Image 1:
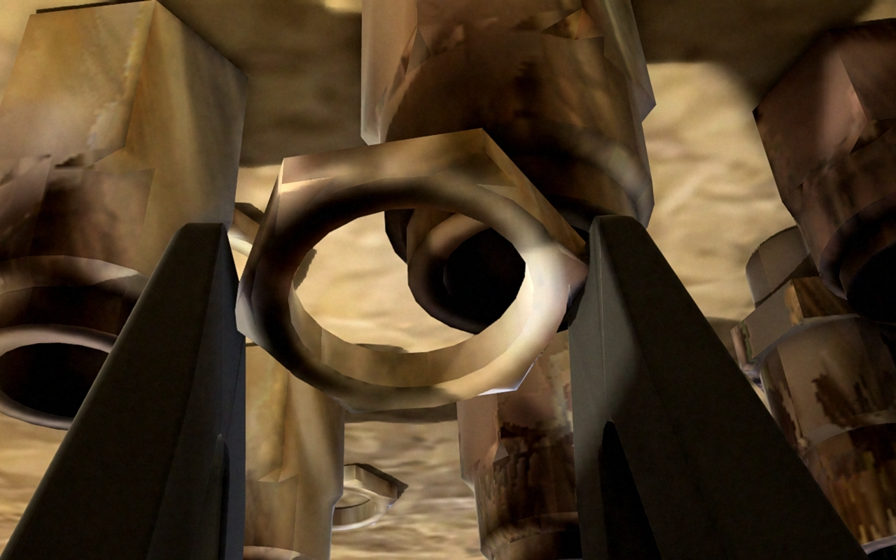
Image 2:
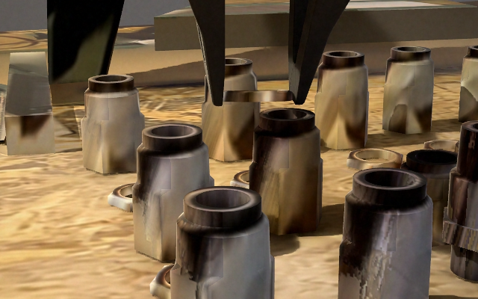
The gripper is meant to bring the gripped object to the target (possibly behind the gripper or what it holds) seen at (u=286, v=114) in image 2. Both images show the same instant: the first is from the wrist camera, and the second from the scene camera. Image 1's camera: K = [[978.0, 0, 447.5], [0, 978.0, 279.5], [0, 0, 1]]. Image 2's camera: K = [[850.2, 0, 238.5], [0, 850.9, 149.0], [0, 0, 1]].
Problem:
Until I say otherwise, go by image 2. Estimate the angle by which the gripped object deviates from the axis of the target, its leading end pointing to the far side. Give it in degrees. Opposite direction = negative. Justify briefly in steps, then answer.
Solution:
If it were straight, the gripped object would be seen about 77° from end-on
It's seen about 89° from end-on
Its tail end leans 89 - 77 = 12° to the far side, so its leading end points to the near side
Answer: -12
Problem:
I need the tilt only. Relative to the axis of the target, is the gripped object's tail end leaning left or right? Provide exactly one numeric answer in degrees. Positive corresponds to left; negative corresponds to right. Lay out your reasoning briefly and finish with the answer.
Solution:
Leading end at [257, 101]
10 mm back along its center line: [256, 74]
If it were straight, that would be at [257, 75]
The difference has a component of 0.4 px left
At about 2.64 px/mm, that's 0.4 / 2.64 = 0.2 mm
Its tail end leans asin(0.2 / 10) = 1° that way, so its leading end points right
Answer: 1
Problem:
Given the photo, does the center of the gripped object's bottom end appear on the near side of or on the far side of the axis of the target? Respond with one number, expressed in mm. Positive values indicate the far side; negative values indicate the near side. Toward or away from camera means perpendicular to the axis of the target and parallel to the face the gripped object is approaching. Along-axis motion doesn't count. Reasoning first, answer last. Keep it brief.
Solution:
Image 2: leading end at [257, 101], target at [286, 114]
Image 1: leading end at [409, 271], target at [524, 273]
Let g be the gap along the axis, d the offset away from image 2's camera, and s the offset to the right in image 2
s ≈ -11.3 mm
In image 2 it looks 4.9 mm out along the axis: 0.97 g + 0.24 d = 4.9
In image 1 it looks -1.2 mm out along the axis: 0.8 g - 0.56 d + 0.2 s = -1.2
Solving: g = 4.1 mm, d = 3.9 mm
Answer: 3.9
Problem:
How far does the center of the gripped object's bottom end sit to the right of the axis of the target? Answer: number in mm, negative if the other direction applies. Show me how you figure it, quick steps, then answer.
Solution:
Leading end at [257, 101], target at [286, 114]
Gap along the axis ≈ 4.1 mm
Pushed straight on, it lands at [257, 111]
Its miss has a component of 29.9 px left
Scale that way ≈ 2.64 px/mm
Offset = 29.9 / 2.64 = 11.3 mm
Answer: -11.3
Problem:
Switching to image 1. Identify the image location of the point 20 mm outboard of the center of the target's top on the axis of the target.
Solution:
[549, 479]
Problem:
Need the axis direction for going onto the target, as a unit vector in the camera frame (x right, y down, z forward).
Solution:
[-0.05, -0.80, 0.60]
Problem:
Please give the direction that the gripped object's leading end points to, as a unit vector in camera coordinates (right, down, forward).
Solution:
[-0.07, -0.67, 0.74]
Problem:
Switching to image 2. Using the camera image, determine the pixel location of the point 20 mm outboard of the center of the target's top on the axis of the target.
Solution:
[287, 61]
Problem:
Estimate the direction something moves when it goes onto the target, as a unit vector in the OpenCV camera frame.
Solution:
[0.00, 0.96, 0.28]
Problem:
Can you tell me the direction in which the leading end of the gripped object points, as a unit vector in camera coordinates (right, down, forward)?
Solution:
[0.01, 1.00, 0.08]
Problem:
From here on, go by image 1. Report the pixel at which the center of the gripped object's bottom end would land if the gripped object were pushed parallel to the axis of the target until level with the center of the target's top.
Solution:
[408, 232]
